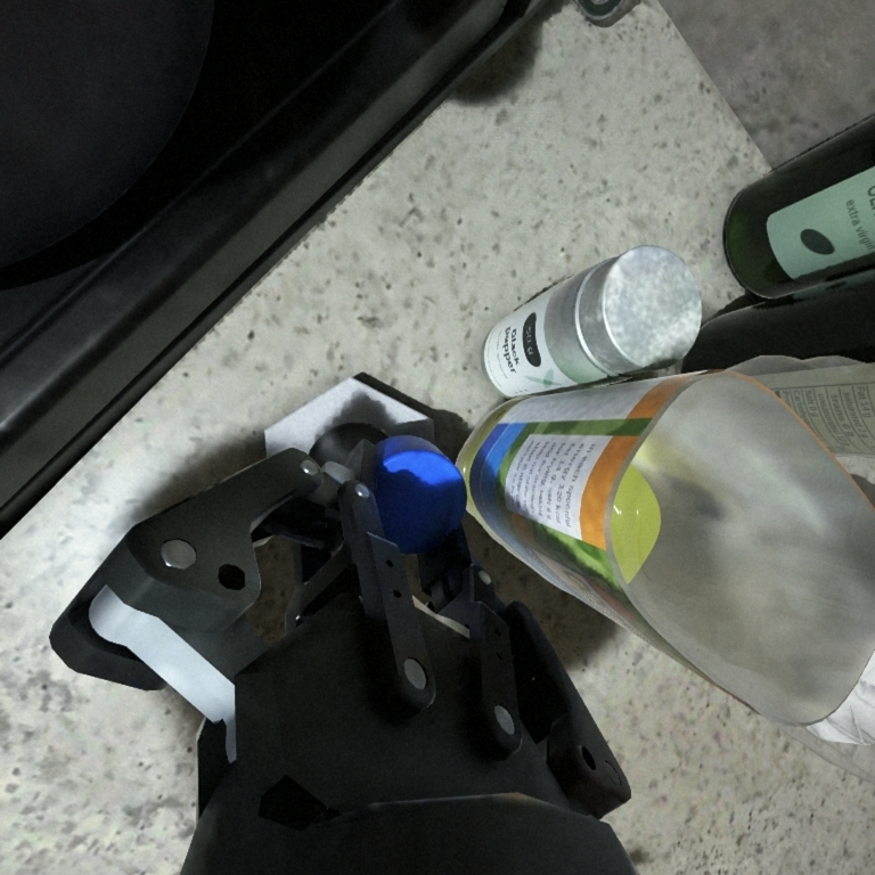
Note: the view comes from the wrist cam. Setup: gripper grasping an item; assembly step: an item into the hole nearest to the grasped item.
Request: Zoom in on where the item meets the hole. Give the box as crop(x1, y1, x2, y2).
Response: crop(190, 360, 530, 700)
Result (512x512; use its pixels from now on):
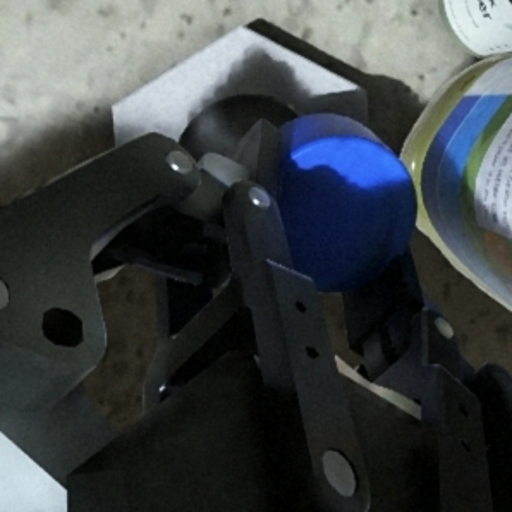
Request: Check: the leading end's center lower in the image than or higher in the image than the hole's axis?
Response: lower
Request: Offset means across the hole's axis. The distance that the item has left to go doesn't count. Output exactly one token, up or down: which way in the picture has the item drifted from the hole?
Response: down
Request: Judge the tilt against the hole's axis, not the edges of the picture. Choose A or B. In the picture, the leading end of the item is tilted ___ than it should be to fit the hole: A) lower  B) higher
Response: B
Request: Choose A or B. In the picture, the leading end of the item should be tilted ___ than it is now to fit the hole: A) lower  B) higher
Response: A
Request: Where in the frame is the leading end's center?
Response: (319, 183)
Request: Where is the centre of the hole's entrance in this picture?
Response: (251, 169)
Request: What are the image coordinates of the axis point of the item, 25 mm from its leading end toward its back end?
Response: (338, 217)
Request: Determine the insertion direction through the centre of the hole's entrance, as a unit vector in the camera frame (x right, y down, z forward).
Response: [-0.28, -0.02, 0.96]
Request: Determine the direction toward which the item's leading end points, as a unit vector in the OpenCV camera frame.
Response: [-0.27, -0.24, 0.93]
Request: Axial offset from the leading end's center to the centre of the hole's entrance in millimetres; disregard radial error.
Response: Unclear when looking along the axis: roughly 8 to 29 mm. A side view would settle it.
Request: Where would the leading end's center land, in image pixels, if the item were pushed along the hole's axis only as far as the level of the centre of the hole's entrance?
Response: (307, 176)
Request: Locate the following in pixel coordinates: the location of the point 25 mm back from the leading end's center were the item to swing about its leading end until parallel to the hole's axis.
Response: (339, 196)
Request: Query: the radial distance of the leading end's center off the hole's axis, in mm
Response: 17.6 mm
